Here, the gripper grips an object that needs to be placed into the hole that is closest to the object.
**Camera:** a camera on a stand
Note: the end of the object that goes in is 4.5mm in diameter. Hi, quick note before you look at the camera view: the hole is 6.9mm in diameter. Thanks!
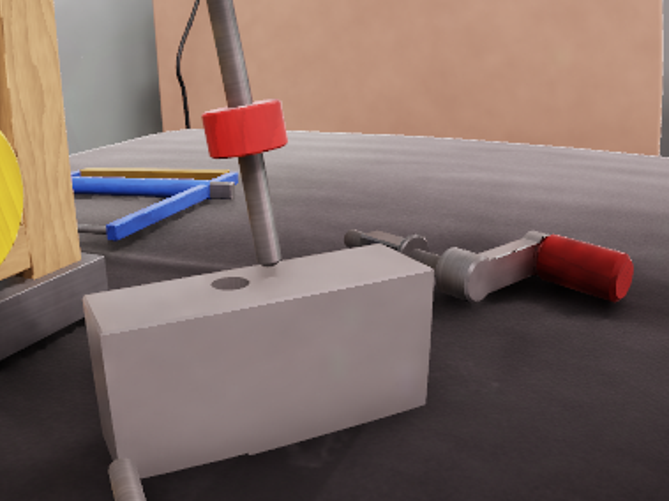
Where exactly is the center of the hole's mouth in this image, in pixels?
(230, 283)
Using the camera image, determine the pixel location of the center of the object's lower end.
(270, 264)
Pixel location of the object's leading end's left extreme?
(258, 266)
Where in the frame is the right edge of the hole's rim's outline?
(250, 282)
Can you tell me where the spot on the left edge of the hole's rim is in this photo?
(210, 284)
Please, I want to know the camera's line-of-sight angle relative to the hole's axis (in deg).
70.0
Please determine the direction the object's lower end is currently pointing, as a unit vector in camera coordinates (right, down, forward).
[0.20, 0.95, 0.26]
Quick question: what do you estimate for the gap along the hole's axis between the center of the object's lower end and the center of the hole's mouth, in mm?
2
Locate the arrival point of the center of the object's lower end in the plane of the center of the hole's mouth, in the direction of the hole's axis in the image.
(270, 274)
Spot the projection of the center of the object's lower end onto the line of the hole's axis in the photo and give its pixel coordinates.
(229, 272)
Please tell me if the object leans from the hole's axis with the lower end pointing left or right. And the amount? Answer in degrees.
7.4 degrees right
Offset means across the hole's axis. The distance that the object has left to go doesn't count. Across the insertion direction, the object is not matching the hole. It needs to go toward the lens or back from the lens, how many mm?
Toward the lens, 3 mm.
